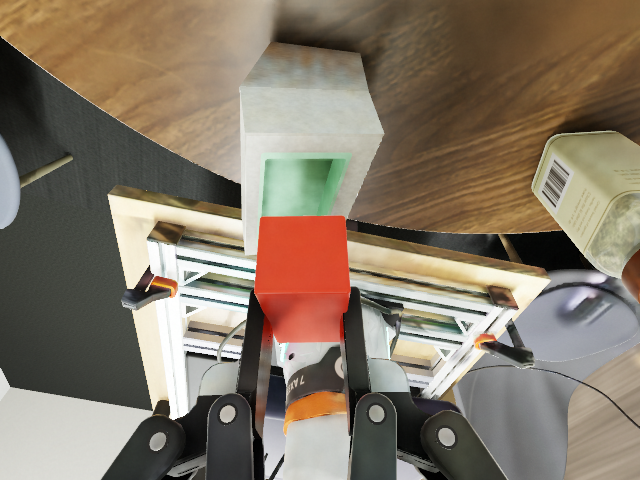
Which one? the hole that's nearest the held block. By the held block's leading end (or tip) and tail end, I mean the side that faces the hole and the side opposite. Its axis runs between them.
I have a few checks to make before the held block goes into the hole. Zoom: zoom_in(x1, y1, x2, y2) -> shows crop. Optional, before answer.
zoom_in(140, 80, 430, 370)
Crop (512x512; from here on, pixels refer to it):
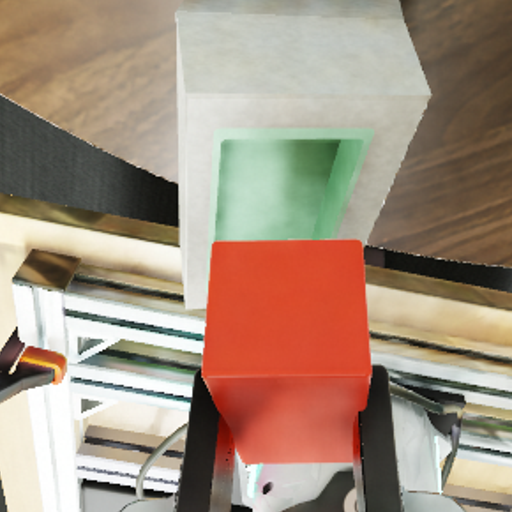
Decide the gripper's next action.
Tilt the held block's tail end 10 degrees right and 2 degrees away from the camera, pivoting on its leading end. Roll it 11 degrees clockwise, as seen from its tail end. Then push it straight in.
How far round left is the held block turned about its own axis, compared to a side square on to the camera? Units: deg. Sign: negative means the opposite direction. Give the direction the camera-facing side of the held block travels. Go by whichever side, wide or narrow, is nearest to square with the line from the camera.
3
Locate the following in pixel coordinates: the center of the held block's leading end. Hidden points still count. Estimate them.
(293, 309)
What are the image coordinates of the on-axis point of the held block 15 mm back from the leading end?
(293, 369)
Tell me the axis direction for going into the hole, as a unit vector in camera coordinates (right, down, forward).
[-0.18, -0.86, 0.47]
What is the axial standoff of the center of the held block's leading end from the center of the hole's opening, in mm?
25 mm
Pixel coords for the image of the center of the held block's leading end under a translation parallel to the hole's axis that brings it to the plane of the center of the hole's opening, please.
(278, 223)
